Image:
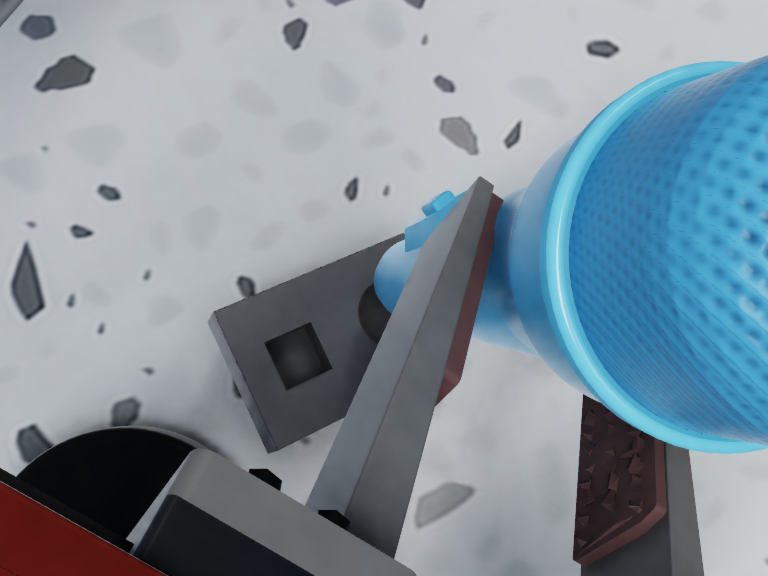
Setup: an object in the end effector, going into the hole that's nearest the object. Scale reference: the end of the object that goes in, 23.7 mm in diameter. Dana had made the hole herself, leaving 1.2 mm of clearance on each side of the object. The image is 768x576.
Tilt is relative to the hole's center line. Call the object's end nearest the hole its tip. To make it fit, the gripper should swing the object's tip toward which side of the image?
Left

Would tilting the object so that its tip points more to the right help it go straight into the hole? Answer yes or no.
no

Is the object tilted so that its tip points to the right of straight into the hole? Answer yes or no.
yes

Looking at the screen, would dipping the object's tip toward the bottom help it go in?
Yes

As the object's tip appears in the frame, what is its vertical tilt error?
Tip tilted up

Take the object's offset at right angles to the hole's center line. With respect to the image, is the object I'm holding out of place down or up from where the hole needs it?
up

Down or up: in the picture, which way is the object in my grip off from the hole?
up

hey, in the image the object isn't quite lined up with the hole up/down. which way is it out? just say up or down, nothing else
up

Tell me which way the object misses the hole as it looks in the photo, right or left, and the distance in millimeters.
Right, 2.8 millimeters

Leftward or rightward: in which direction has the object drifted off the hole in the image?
Rightward
